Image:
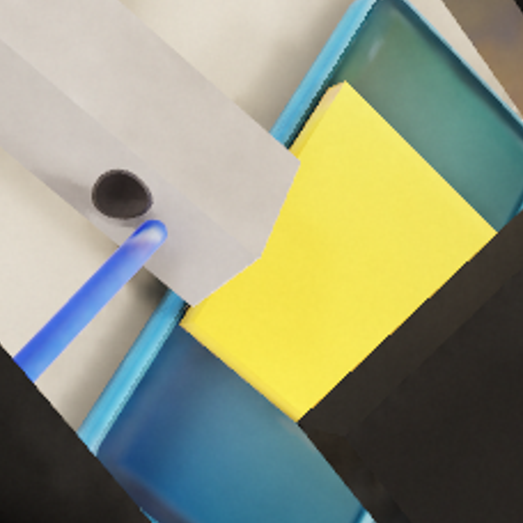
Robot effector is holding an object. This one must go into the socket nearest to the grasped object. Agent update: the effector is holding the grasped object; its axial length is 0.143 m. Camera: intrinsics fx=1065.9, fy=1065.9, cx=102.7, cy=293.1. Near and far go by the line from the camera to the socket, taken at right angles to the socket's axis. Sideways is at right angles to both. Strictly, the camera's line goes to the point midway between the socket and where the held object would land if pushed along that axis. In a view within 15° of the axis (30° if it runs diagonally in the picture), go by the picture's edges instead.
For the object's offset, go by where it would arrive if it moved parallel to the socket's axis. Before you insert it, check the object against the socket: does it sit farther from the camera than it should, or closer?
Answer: Farther

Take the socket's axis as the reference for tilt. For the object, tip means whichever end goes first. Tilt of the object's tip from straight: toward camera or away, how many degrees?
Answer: Toward, 5°

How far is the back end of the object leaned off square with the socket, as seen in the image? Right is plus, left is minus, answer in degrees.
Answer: -11°

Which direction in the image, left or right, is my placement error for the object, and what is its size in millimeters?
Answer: Right, 9.6 mm

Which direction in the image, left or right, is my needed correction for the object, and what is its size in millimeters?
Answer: Left, 9.6 mm
